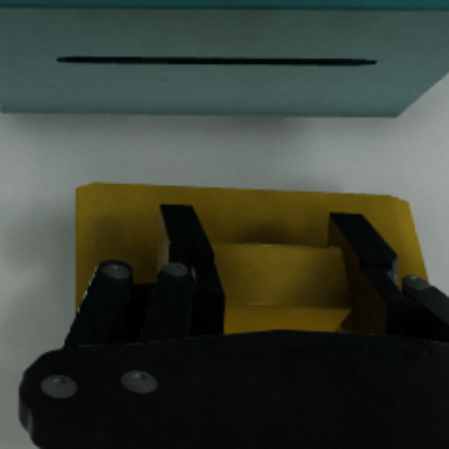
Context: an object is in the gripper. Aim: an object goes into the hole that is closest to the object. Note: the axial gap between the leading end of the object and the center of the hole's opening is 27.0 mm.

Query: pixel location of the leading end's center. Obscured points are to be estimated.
(239, 191)
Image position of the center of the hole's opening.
(214, 61)
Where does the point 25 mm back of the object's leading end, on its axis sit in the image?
(255, 316)
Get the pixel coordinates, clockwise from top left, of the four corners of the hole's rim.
(56, 56), (379, 59), (372, 66), (56, 63)
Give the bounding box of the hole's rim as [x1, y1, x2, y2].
[56, 56, 379, 66]
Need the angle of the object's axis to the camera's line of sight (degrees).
67 degrees
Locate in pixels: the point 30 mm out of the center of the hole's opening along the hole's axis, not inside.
(228, 200)
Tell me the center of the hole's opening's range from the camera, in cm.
21.6 cm
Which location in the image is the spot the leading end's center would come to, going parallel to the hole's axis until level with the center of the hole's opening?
(227, 69)
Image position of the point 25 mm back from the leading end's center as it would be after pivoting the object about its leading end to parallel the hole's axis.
(253, 321)
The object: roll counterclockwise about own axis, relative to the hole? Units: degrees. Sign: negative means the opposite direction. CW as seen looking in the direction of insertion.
-1
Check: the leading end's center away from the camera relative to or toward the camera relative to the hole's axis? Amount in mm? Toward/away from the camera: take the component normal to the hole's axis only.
Away, 6.4 mm
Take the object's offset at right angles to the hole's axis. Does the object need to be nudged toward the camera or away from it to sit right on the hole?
Toward it
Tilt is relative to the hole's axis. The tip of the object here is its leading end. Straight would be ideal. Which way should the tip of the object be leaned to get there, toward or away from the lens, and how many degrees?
Toward the lens, 12°
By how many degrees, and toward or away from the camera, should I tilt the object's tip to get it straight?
12 degrees, toward the camera.
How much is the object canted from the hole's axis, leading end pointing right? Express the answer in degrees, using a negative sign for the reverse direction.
-1
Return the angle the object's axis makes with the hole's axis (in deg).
12 degrees
